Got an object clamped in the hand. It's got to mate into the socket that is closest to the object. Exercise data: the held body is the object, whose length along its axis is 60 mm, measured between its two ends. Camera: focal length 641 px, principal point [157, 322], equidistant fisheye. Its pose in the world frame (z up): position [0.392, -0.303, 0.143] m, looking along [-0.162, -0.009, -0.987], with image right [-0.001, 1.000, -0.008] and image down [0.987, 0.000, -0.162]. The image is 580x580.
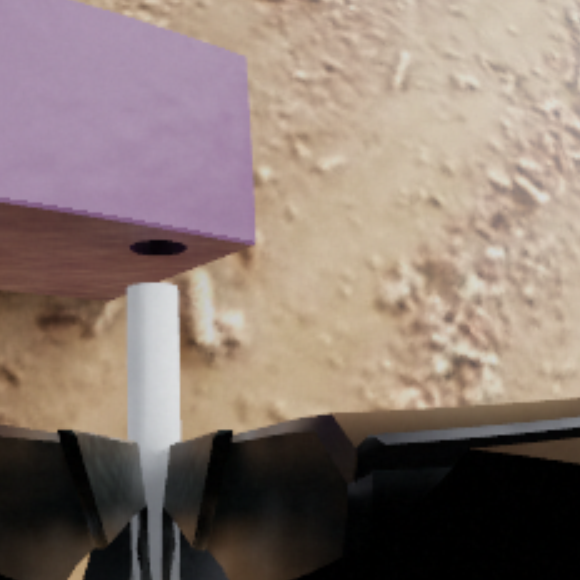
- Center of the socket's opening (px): [158, 248]
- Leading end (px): [152, 288]
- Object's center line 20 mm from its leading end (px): [154, 420]
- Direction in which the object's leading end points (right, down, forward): [-0.01, -0.98, 0.17]
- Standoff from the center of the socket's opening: 0.73 cm
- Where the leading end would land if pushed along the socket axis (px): [152, 242]

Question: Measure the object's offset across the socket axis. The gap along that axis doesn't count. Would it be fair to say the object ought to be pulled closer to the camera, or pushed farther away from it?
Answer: pushed

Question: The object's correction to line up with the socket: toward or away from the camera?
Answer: Away

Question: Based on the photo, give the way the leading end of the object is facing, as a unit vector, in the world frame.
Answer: [-1.00, -0.02, -0.01]

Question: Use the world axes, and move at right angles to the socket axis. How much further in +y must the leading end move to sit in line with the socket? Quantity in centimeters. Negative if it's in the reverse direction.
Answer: 0.09

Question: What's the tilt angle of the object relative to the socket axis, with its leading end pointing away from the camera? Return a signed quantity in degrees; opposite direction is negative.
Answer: 1

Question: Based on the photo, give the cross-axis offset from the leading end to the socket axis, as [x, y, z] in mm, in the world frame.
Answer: [0.0, 0.9, -3.1]

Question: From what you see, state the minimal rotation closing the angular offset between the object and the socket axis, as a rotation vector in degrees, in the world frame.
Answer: [0, 1, -1]
